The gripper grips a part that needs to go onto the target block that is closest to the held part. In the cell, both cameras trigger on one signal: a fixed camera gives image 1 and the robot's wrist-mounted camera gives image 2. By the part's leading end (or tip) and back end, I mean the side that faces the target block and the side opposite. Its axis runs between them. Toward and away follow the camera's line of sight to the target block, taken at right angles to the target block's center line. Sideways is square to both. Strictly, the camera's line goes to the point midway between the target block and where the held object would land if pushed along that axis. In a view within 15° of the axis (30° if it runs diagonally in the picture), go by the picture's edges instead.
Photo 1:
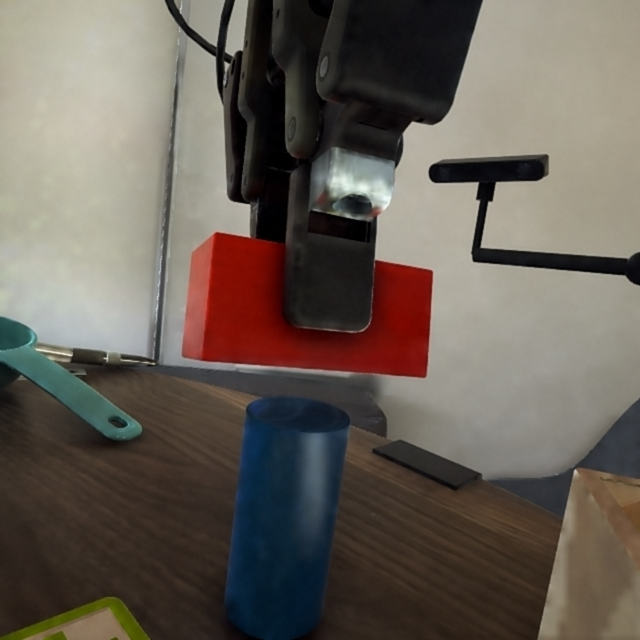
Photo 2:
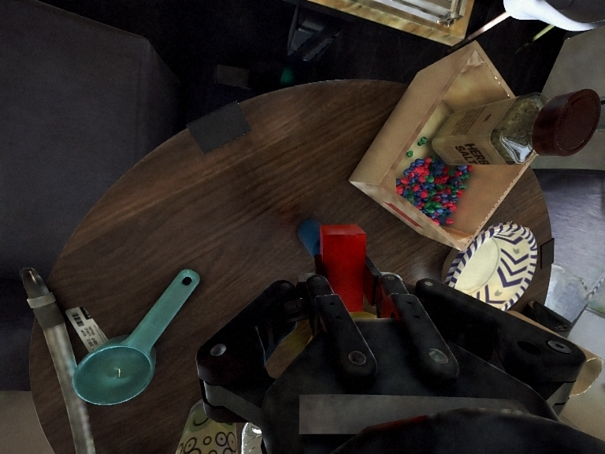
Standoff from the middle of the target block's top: 13.8 mm
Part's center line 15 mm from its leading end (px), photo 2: (341, 266)
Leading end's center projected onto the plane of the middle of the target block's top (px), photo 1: (296, 416)
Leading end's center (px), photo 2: (337, 259)
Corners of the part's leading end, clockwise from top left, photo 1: (180, 357), (373, 372), (427, 378), (202, 361)
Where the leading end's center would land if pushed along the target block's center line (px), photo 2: (331, 252)
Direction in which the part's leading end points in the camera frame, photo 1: [-0.08, 0.99, -0.07]
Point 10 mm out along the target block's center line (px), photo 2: (332, 255)
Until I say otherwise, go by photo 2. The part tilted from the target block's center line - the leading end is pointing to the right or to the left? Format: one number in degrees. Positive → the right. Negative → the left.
8
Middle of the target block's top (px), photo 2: (328, 251)
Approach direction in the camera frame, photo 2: [-0.23, -0.28, 0.93]
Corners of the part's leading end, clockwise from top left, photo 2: (319, 224), (356, 223), (354, 290), (320, 291)
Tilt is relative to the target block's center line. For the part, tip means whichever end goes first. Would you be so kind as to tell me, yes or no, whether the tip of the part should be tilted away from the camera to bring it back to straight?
No
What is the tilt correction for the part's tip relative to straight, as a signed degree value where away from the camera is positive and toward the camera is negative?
-11°
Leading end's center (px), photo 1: (302, 367)
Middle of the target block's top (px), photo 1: (298, 412)
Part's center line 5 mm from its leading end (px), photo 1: (304, 349)
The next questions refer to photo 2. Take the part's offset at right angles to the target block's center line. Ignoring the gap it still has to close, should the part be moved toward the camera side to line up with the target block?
Yes
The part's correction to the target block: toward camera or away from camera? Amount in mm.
Toward camera, 3.6 mm.
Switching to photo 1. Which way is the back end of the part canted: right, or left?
It's canted left.
